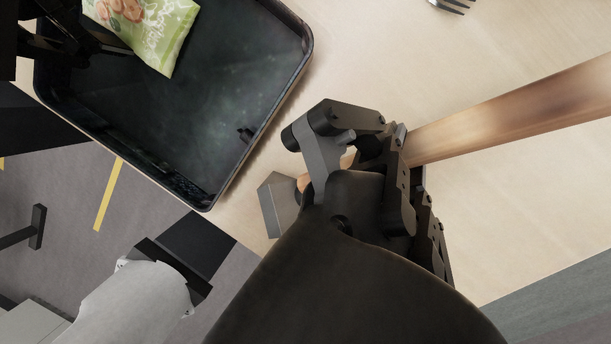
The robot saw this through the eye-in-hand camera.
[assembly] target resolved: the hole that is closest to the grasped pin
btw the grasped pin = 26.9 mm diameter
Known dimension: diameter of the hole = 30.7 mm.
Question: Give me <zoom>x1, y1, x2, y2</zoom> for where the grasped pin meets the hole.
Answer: <zoom>250, 120, 350, 220</zoom>
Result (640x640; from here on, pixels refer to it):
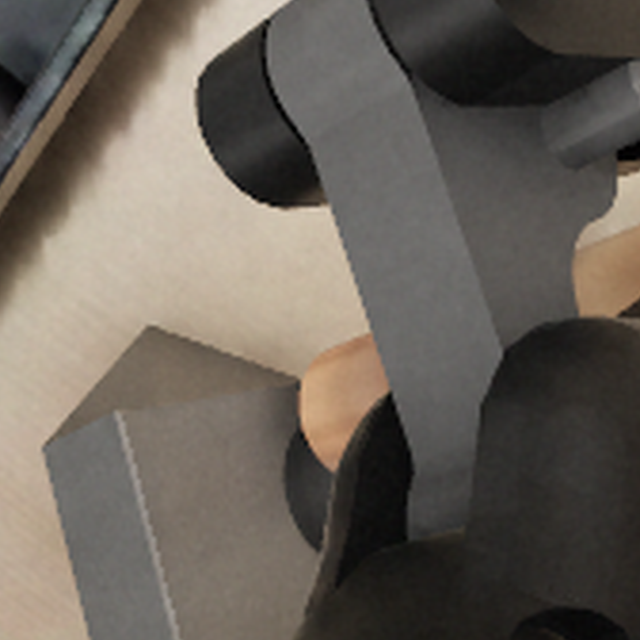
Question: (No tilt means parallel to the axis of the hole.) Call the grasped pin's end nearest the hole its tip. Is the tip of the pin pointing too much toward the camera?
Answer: No
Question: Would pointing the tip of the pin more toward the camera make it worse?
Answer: No
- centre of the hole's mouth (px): [344, 488]
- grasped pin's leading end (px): [348, 415]
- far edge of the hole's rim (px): [394, 469]
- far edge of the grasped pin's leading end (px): [394, 400]
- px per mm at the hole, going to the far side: 3.6
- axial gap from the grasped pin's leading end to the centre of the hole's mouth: 6 mm
